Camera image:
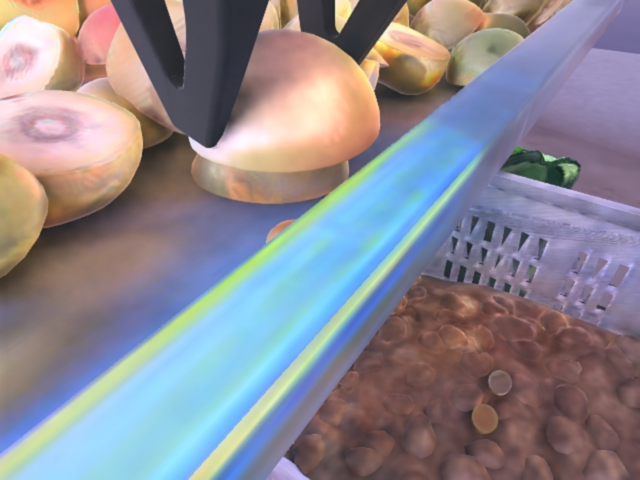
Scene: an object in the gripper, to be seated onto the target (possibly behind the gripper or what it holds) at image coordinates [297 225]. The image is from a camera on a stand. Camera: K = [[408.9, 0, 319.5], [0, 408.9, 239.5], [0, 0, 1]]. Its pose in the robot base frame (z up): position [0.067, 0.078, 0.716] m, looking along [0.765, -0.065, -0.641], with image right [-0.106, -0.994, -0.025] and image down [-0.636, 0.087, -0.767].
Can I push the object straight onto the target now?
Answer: Yes. It's lined up and straight, so guide it straight on.
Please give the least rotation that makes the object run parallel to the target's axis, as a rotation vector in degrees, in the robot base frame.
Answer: [0, -1, 0]
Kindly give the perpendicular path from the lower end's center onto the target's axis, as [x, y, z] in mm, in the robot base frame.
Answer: [-0.8, -1.3, 0.0]
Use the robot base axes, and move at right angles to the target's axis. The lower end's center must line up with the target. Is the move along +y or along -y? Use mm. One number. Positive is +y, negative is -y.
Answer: -1
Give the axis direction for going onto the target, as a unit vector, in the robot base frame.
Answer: [0.00, 0.00, -1.00]
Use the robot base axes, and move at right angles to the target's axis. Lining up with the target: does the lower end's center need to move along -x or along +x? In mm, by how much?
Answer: -x, 1 mm
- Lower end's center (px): (285, 127)
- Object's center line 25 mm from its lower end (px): (278, 35)
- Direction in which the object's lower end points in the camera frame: [0.02, 0.78, 0.63]
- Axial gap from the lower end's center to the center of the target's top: 36 mm
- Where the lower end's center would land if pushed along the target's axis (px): (293, 224)
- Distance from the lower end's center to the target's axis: 2 mm
